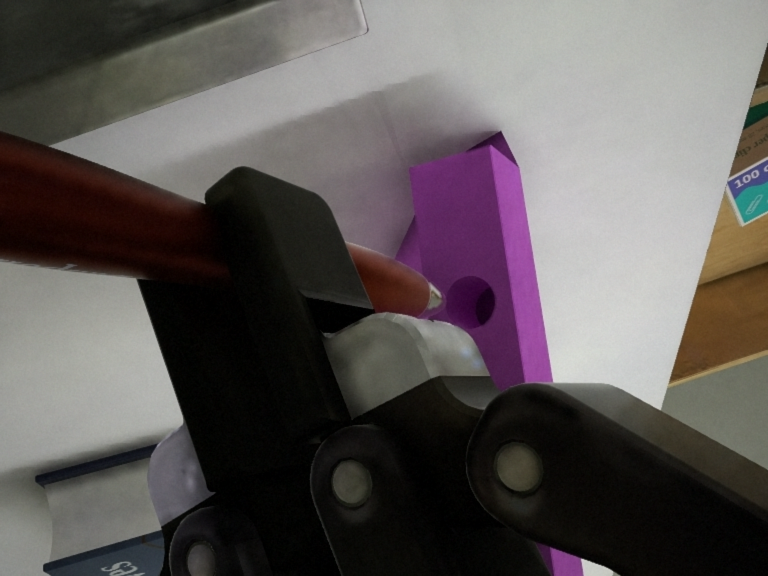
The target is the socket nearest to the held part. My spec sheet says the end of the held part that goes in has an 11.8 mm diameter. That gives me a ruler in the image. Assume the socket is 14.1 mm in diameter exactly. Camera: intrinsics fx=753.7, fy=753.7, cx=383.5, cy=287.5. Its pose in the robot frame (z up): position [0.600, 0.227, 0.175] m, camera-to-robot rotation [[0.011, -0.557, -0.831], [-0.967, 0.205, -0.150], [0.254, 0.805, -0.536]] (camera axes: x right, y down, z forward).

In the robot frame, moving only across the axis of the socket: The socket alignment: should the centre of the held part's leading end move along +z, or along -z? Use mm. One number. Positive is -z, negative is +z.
+4.8

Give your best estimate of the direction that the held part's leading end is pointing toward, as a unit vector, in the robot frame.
[-0.79, -0.56, -0.26]

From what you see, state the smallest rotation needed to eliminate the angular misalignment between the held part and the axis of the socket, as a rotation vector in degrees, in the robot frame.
[1, -1, 0]

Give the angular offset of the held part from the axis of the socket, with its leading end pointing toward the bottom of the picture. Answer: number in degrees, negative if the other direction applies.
+1

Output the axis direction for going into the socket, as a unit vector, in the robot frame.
[-0.79, -0.56, -0.27]

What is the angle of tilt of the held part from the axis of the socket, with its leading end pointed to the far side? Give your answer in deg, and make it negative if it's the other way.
-1

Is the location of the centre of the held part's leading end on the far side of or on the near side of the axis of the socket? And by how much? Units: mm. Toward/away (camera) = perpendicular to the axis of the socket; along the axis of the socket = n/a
Near side, 5.6 mm
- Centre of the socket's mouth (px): (469, 302)
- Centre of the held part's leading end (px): (439, 302)
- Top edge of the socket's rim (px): (475, 276)
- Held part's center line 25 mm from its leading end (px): (387, 289)
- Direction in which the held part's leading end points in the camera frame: [0.47, 0.12, 0.88]
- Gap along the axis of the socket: 32.1 mm
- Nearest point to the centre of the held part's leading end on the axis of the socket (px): (419, 289)
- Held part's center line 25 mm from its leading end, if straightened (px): (388, 291)
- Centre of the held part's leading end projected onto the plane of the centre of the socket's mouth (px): (487, 313)
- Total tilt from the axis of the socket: 1°
